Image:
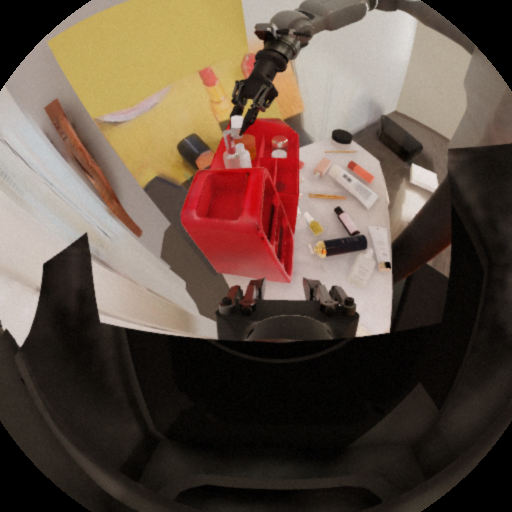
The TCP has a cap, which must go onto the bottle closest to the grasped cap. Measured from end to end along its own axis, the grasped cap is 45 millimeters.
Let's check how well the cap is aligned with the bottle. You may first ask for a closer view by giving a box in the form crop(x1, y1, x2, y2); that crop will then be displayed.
crop(180, 100, 280, 200)
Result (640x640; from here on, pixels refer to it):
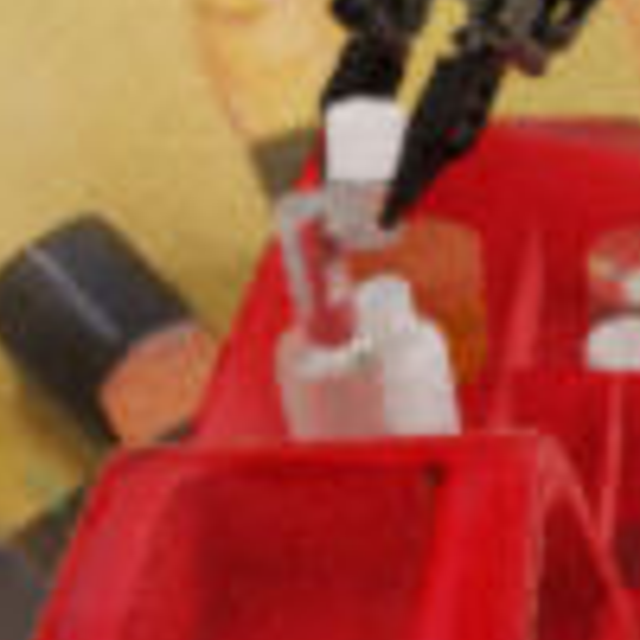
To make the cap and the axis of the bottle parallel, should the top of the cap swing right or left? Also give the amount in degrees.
Left, 11°
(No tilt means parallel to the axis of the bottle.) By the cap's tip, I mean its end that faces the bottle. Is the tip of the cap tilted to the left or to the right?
The tip is tilted to the left.
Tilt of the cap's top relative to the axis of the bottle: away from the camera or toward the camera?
Away
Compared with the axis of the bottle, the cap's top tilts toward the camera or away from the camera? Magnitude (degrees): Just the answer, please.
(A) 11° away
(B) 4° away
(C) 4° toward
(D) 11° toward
A
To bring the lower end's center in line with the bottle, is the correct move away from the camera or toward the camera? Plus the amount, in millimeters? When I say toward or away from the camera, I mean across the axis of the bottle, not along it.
Can't tell exactly from this view: probably between 8.0 mm toward and 9.0 mm away. I'd look again from closer, or from another side.
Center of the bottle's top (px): (379, 293)
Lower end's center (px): (362, 236)
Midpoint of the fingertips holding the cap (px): (351, 222)
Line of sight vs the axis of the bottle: 56°
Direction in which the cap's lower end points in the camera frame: [-0.07, 0.60, 0.80]
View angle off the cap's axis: 69°
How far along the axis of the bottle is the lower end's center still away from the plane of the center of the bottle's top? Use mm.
Hard to tell from this far: roughly 0 to 30 mm. A closer look would help.
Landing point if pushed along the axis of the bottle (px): (374, 296)
